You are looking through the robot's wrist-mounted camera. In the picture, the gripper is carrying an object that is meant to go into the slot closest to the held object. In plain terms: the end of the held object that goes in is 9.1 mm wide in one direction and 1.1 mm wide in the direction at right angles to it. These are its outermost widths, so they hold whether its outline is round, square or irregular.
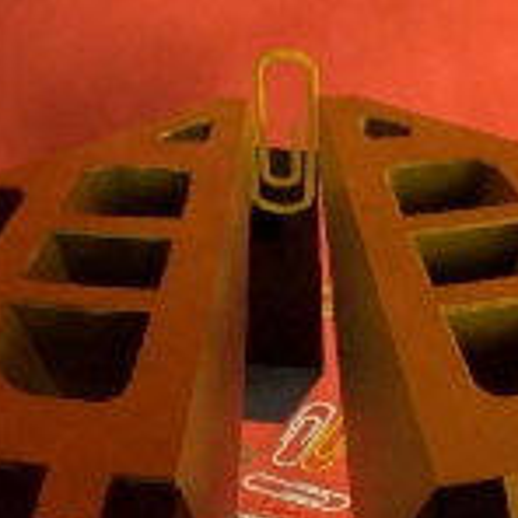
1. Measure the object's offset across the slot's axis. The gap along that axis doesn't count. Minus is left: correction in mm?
-6.0 mm

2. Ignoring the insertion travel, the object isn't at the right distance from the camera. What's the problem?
It's too far from the camera.

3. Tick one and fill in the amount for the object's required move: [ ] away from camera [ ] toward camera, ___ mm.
Toward camera, 2.2 mm

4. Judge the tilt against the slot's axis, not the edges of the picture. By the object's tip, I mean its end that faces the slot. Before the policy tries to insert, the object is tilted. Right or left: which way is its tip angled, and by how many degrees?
Right, 12 degrees

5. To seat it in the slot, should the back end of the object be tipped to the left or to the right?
right

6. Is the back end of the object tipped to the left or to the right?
left
